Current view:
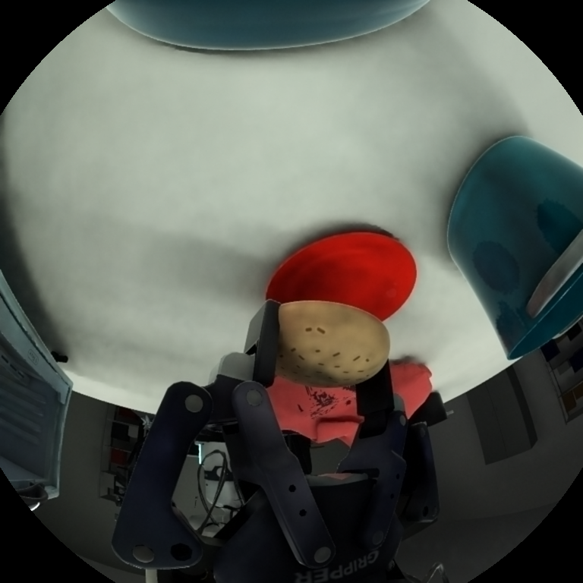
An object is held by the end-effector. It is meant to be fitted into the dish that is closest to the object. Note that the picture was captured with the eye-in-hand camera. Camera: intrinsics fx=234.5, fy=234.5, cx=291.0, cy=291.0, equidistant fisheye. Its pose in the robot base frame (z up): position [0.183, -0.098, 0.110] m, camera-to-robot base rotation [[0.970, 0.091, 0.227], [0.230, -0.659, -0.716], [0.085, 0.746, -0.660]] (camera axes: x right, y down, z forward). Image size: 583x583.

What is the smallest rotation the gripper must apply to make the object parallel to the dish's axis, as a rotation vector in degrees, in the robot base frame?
[-8, 12, 0]

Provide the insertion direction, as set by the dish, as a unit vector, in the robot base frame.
[0.00, 0.00, -1.00]
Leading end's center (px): (322,335)

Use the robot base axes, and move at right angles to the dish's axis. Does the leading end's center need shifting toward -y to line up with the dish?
Yes
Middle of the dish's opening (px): (344,299)
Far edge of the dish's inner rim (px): (350,332)

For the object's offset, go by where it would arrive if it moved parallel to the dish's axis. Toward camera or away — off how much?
15.7 mm toward the camera.

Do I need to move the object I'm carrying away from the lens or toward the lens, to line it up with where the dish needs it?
I need to move it away from the lens.

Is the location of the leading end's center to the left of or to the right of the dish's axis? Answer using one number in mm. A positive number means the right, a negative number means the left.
-17.4

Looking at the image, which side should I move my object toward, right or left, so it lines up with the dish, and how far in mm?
Right, 17.4 mm

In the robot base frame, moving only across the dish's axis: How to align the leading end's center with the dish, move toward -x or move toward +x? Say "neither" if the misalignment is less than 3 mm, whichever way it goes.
+x
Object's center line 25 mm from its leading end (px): (317,382)

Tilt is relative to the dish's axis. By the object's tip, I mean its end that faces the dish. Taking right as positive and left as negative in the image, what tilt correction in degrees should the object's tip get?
-14°

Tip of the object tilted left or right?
Right
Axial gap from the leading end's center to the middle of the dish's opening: 30.6 mm
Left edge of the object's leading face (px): (262,335)
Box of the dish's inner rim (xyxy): [277, 246, 407, 335]

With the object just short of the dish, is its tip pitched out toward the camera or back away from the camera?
Out toward the camera
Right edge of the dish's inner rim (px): (407,283)
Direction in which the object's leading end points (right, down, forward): [0.15, -0.80, 0.58]

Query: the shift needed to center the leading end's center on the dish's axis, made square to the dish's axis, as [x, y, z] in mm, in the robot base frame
[22.9, -5.1, 0.0]
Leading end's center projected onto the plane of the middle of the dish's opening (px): (313,291)
